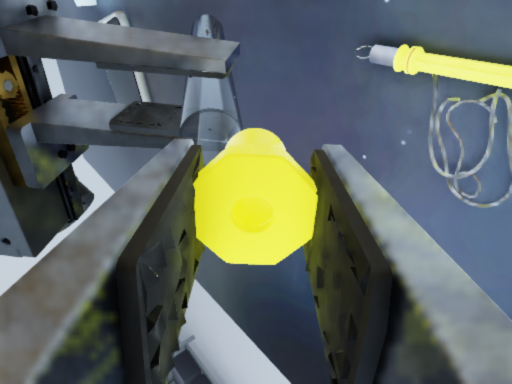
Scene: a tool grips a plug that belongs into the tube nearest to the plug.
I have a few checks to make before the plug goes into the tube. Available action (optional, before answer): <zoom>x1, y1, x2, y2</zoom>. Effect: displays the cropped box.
<zoom>160, 40, 380, 260</zoom>
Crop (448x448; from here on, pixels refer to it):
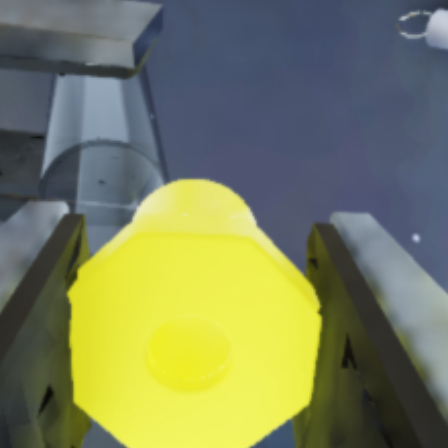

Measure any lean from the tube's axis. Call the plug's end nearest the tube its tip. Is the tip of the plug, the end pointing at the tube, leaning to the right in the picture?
Yes

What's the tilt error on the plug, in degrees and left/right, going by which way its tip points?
7° right

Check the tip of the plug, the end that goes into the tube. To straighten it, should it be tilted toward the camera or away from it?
Toward the camera

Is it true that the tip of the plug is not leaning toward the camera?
Yes

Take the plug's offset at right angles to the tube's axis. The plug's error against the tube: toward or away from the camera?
Toward

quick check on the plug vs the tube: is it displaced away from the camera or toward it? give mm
toward the camera, 0.9 mm

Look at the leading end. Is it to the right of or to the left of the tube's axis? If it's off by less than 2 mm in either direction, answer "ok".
Right
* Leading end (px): (193, 240)
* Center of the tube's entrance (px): (105, 204)
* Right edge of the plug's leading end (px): (258, 234)
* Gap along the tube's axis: 14.6 mm
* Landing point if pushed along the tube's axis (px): (181, 188)
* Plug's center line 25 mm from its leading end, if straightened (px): (223, 368)
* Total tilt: 11°
